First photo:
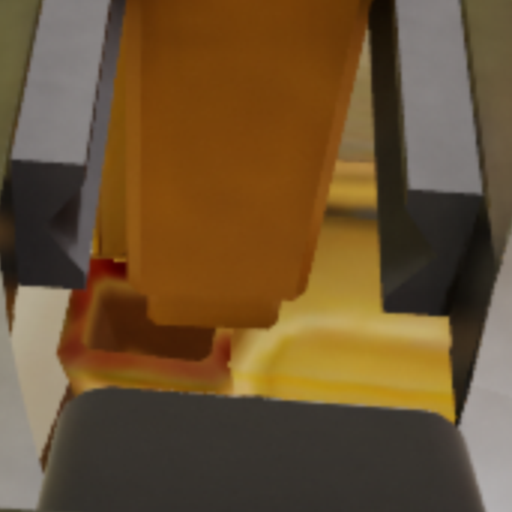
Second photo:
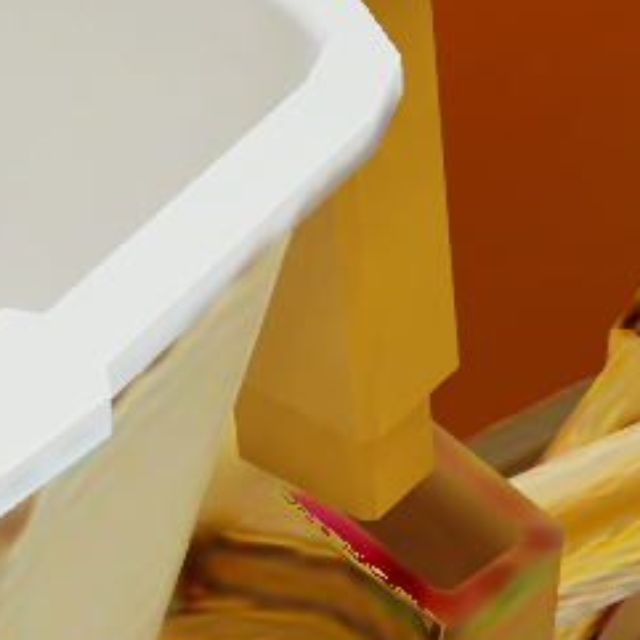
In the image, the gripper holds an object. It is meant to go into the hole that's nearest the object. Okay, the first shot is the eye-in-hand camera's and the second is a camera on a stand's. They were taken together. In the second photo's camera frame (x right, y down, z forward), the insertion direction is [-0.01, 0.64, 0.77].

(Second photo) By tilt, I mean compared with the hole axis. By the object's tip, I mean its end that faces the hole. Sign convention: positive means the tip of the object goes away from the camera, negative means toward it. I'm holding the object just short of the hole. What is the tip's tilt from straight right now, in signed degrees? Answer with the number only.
-5
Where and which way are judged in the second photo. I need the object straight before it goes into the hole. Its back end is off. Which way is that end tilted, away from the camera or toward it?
Away from the camera.
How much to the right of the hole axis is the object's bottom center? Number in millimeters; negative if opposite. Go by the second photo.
-13
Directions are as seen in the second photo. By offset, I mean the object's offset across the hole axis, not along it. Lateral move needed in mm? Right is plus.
13 mm
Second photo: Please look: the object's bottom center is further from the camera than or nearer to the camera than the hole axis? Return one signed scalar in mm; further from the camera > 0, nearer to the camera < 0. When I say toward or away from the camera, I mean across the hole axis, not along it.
5
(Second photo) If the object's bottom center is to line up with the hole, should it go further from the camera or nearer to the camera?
Nearer
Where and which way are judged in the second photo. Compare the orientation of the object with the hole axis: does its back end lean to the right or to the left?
Left
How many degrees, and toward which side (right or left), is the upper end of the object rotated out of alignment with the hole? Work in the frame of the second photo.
6° to the left
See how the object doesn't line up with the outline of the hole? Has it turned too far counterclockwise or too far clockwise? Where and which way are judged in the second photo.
counterclockwise
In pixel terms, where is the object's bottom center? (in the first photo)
[213, 291]
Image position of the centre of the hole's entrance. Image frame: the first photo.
[151, 317]
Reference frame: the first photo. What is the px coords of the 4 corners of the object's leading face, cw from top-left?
[151, 253], [277, 259], [277, 330], [147, 324]
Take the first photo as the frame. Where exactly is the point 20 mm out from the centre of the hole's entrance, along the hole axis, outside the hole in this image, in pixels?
[138, 272]
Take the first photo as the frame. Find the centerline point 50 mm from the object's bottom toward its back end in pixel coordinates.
[227, 161]
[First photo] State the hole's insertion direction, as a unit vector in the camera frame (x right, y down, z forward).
[0.09, 0.49, 0.87]
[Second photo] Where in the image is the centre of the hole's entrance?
[421, 511]
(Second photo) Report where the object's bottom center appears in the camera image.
[335, 456]
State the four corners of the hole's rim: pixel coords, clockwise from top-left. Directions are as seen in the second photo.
[310, 487], [398, 426], [531, 535], [443, 597]
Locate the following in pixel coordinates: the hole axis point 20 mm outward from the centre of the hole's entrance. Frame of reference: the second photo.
[427, 417]
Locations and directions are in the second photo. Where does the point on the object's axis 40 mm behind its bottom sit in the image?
[314, 245]
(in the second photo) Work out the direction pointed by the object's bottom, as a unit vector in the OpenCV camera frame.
[0.09, 0.71, 0.70]
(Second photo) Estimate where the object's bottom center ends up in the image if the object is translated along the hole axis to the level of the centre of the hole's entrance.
[334, 479]
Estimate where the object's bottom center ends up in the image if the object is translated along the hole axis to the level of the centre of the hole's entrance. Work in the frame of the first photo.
[215, 302]
